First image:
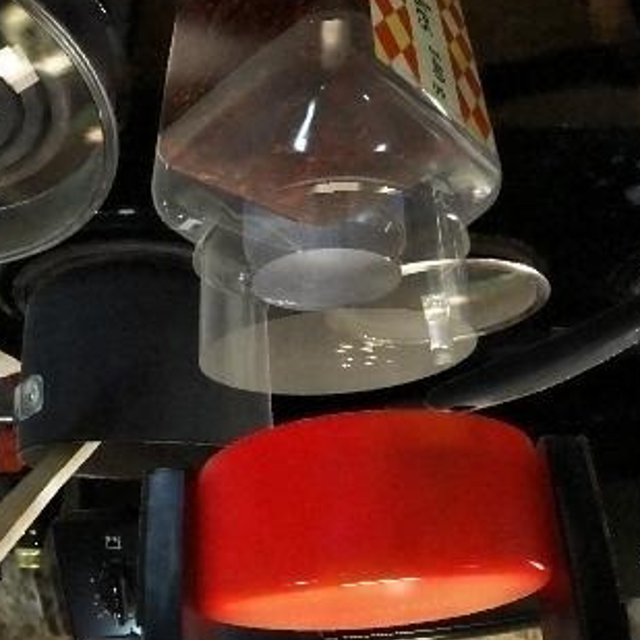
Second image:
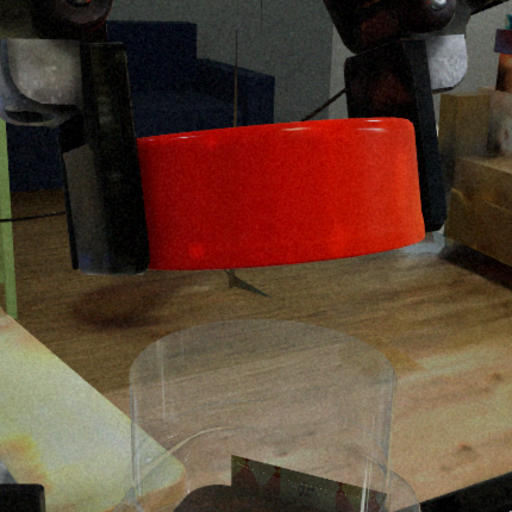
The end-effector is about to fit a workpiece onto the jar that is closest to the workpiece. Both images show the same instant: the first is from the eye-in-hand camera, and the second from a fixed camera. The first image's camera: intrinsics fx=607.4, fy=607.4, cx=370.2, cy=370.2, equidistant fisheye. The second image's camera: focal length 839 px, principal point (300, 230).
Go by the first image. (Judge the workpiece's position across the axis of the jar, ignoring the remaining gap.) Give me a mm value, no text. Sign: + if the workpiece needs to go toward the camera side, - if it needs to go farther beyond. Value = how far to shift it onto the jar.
-3.6
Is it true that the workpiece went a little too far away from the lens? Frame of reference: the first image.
No
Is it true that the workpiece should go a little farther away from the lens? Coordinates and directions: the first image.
Yes
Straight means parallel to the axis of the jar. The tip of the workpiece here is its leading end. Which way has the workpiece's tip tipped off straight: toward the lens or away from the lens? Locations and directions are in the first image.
Away from the lens, by 14.3°.
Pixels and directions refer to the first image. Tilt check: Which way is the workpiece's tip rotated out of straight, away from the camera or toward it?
The tip is rotated 14.3° away from the camera.
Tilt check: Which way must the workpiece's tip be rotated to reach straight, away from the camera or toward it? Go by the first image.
The tip must be rotated 14.3° toward the camera.
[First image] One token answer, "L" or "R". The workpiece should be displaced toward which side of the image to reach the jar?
L
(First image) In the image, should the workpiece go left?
Yes
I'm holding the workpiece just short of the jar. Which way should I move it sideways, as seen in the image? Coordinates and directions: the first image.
Left.
